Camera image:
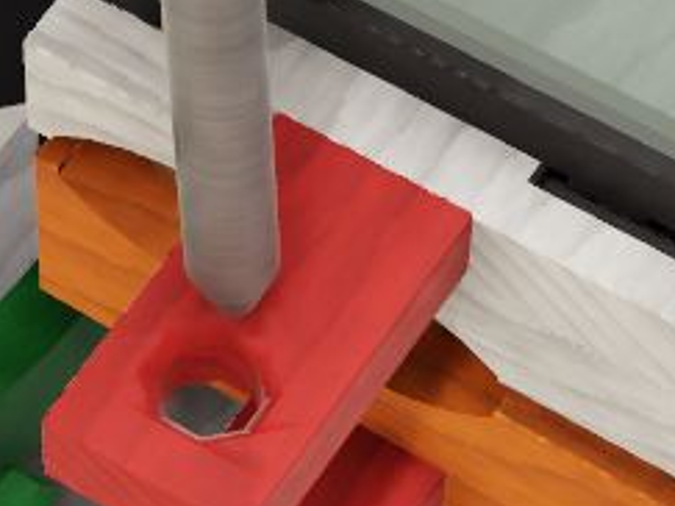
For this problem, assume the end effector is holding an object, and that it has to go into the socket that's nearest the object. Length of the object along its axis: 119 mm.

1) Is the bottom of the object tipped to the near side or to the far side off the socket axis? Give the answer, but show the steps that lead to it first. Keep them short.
Bottom at (235, 302)
30 mm back along its center line: (218, 80)
If it were straight, that would be at (239, 102)
The difference has a component of 22.2 px to the far side
At about 10.55 px/mm, that's 22.2 / 10.55 = 2.1 mm
Its back end leans asin(2.1 / 30) = 4° that way, so its bottom points to the near side
Answer: Near side

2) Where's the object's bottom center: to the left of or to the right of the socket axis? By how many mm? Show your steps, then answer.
Bottom at (235, 302), socket at (211, 381)
Gap along the axis ≈ 2.1 mm
Pushed straight in, it lands at (235, 315)
Its miss has a component of 23.0 px right
Scale that way ≈ 11.87 px/mm
Offset = 23.0 / 11.87 = 1.9 mm
Answer: Right, 1.9 mm

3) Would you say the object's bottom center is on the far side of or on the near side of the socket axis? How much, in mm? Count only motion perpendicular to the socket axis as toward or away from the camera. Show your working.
Bottom at (235, 302), socket at (211, 381)
Gap along the axis ≈ 2.1 mm
Pushed straight in, it lands at (235, 315)
Its miss has a component of 66.3 px to the far side
Scale that way ≈ 10.18 px/mm
Offset = 66.3 / 10.18 = 6.5 mm
Answer: Far side, 6.5 mm
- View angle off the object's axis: 36 degrees
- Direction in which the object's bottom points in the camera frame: [0.09, 0.57, 0.82]
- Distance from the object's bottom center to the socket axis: 6.8 mm
